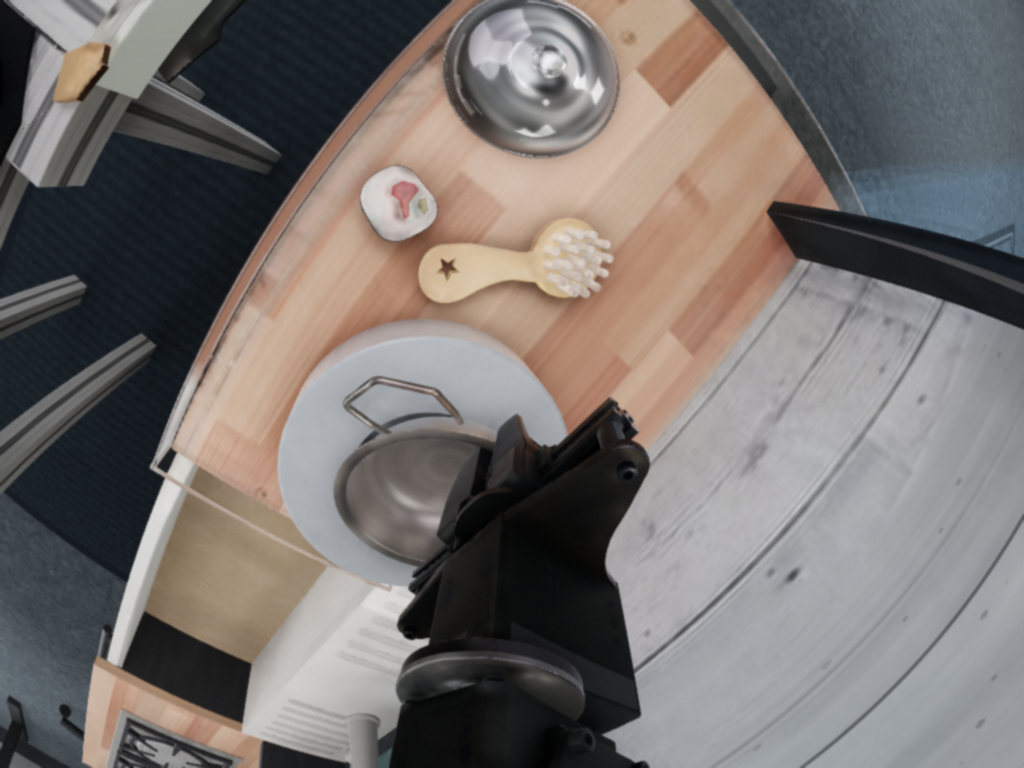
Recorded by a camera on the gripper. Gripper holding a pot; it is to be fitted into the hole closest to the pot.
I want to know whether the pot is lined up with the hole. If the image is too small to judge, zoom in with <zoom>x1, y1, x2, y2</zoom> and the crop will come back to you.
<zoom>190, 260, 570, 640</zoom>
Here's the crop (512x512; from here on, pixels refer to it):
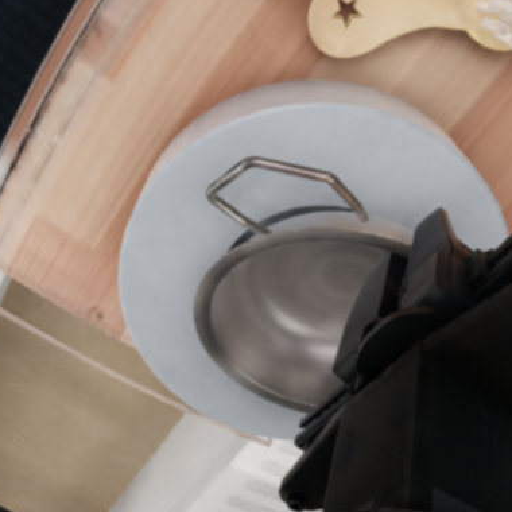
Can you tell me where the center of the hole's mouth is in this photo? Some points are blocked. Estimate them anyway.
[319, 300]
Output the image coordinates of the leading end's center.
[347, 276]
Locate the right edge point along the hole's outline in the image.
[422, 281]
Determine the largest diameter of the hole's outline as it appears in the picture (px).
209 px
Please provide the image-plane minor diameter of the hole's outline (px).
174 px
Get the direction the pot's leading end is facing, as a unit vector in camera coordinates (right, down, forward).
[-0.02, -0.58, 0.81]
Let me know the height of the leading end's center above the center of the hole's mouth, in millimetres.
6.9 mm
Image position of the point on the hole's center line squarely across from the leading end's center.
[320, 311]
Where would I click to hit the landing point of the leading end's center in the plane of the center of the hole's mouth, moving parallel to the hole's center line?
[345, 266]
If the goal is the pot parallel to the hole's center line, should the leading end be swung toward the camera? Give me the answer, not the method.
No
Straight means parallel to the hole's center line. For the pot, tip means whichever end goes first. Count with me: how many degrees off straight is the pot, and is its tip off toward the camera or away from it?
12.9 degrees, toward the camera.
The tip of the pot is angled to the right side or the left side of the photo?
It is angled to the right side.
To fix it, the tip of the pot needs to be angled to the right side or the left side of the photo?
It needs to be angled to the left side.
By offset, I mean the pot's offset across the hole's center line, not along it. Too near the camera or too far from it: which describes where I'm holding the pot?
Too near the camera.
